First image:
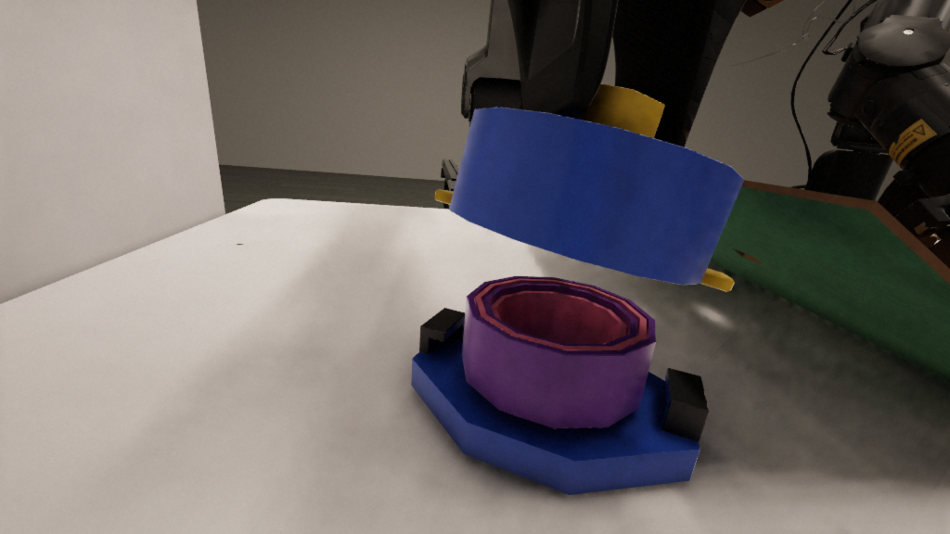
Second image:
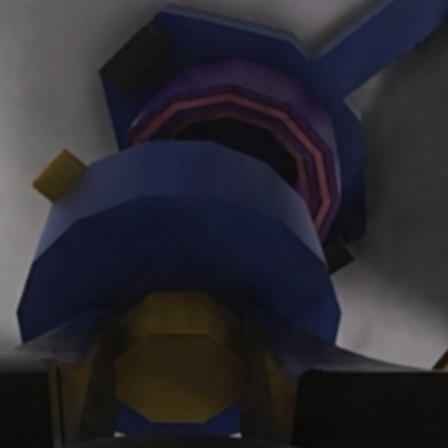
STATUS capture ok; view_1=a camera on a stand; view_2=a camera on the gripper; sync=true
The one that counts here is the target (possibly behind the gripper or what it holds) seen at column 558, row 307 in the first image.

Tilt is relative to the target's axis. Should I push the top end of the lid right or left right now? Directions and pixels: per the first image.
Left
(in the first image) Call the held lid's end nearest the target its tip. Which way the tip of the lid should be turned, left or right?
It should be turned to the right.
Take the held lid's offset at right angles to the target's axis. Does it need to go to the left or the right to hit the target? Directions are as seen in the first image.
right
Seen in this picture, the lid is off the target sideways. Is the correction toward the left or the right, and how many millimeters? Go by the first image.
Toward the right, 0.7 mm
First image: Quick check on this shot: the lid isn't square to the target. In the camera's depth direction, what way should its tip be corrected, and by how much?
Away from the camera, 7°
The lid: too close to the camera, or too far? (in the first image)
Too close
